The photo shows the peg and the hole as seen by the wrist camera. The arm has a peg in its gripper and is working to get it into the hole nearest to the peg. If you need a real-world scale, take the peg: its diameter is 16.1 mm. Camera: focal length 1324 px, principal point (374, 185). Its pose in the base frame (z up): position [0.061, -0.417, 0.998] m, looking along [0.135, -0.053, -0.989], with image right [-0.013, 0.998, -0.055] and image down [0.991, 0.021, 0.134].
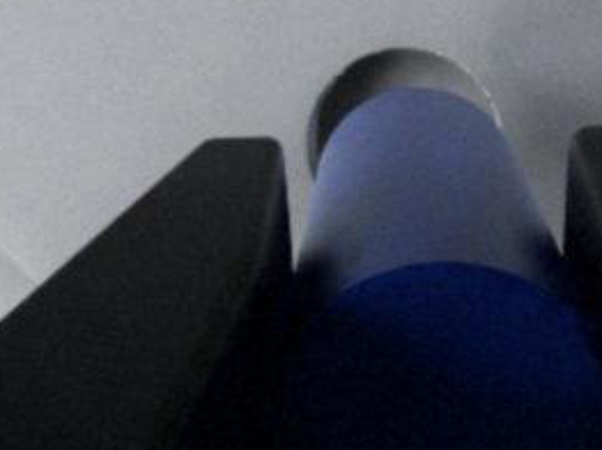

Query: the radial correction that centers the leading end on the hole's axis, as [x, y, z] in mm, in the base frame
[-2.0, -1.5, 0.0]

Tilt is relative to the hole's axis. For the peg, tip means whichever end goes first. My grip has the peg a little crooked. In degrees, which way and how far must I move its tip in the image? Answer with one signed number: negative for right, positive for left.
-3°

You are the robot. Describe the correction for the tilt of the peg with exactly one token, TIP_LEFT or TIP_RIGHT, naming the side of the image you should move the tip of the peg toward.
TIP_RIGHT

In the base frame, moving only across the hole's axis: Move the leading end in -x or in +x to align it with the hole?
-x

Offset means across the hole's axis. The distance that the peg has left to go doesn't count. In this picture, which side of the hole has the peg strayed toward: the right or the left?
It has strayed toward the right.

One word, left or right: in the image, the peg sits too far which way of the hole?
right

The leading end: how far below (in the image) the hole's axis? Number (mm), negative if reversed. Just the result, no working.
+2

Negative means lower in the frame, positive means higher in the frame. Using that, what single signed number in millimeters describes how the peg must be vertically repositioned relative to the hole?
+2 mm

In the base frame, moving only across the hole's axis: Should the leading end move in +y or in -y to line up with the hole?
-y

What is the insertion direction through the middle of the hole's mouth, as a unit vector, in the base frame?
[0.00, 0.00, -1.00]

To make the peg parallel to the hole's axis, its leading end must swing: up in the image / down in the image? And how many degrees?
6° down

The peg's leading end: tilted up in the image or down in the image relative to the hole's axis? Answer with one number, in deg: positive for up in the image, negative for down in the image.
+6

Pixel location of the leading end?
(417, 185)

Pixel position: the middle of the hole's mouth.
(404, 145)

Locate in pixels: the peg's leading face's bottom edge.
(416, 282)

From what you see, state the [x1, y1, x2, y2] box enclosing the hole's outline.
[308, 48, 500, 239]

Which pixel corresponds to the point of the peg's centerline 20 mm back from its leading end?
(424, 255)

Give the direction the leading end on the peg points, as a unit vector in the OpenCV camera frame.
[0.01, -0.23, 0.97]

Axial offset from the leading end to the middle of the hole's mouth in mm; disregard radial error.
Unclear from nearly end-on: roughly 8 to 21 mm. A look from the side would settle it.

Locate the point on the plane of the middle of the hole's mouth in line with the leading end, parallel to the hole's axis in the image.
(420, 167)

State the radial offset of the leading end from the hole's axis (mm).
2
